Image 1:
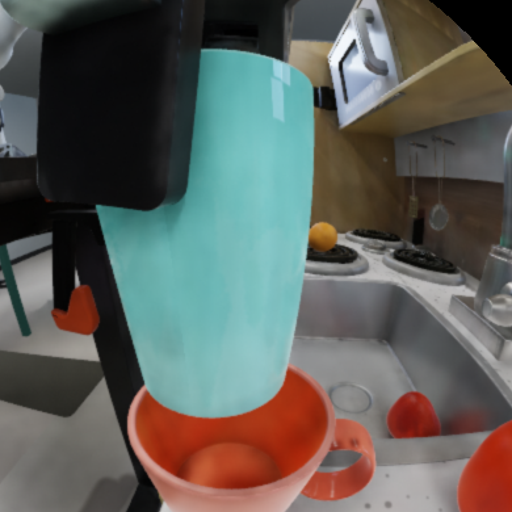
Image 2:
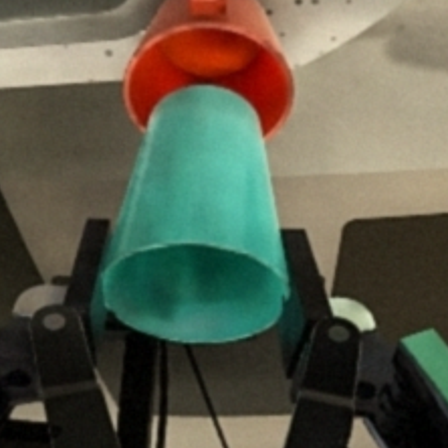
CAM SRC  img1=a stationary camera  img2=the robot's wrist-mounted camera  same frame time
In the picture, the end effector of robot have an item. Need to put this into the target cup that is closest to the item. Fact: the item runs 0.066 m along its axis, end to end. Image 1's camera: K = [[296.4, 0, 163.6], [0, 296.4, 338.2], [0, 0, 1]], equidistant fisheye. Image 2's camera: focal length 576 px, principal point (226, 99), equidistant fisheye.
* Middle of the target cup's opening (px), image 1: (231, 405)
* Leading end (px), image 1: (214, 371)
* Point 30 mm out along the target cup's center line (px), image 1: (231, 303)
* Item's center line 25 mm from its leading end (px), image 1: (210, 279)
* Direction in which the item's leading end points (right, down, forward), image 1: [0.12, 0.88, 0.46]
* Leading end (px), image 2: (204, 127)
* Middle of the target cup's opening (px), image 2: (208, 96)
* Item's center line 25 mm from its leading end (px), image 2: (201, 183)
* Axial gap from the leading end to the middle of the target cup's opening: 10 mm
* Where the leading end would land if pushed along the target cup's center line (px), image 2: (205, 107)
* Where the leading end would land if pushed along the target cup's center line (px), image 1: (215, 401)
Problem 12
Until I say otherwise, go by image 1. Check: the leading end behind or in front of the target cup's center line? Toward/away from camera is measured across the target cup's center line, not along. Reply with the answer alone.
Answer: Behind
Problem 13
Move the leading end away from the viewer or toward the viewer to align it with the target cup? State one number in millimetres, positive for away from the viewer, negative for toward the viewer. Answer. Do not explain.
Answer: -2
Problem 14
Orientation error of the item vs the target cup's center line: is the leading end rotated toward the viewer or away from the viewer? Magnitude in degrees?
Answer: 0 degrees
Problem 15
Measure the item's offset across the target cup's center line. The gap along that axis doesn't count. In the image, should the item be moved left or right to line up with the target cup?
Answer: Right
